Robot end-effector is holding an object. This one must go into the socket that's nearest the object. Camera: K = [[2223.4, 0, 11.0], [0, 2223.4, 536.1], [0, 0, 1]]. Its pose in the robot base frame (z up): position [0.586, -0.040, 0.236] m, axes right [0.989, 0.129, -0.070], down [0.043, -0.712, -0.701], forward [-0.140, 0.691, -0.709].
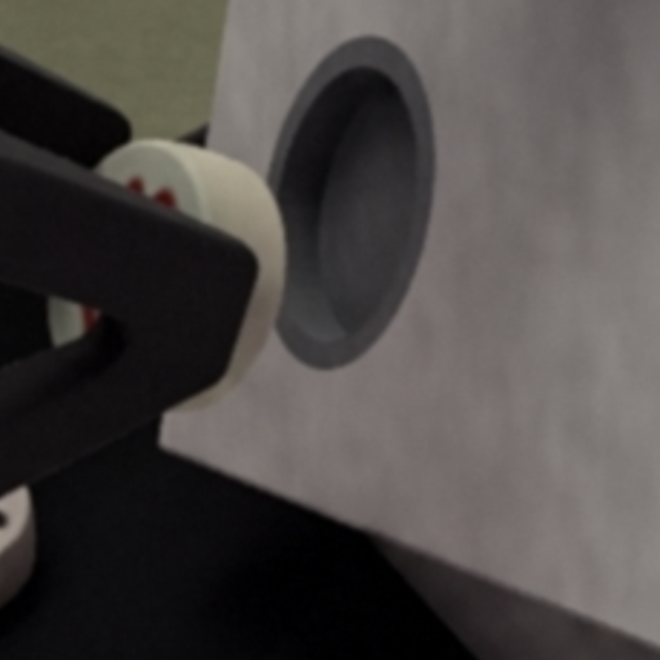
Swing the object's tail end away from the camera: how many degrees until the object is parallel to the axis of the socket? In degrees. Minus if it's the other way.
11.4
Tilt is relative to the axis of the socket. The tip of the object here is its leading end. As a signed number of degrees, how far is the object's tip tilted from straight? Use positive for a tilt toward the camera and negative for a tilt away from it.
-11.4°
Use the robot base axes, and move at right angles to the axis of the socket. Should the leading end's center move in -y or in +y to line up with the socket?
+y
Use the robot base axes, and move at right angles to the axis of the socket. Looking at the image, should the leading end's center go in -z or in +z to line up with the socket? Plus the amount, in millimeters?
0.7 mm -z
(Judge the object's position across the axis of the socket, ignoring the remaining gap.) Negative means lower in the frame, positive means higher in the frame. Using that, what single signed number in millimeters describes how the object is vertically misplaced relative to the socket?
-10.8 mm
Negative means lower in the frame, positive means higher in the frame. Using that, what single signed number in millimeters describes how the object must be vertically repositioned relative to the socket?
+10.8 mm
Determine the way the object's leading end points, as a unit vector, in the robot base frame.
[0.73, 0.41, -0.54]
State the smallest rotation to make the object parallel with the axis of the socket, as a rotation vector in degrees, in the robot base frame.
[1, -11, -6]
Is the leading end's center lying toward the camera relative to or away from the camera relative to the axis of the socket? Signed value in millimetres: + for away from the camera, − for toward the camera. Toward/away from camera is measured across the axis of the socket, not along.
-18.6
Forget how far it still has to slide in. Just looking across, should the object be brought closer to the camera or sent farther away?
farther away
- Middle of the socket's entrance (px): (341, 204)
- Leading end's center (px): (202, 287)
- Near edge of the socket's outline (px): (414, 211)
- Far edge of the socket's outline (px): (276, 197)
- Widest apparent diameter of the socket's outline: 277 px
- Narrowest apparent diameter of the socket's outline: 137 px
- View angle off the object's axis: 51.9°
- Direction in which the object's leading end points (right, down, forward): [0.82, 0.12, 0.57]
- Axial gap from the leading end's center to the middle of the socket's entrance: 25.3 mm
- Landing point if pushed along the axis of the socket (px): (412, 314)
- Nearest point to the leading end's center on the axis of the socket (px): (141, 174)
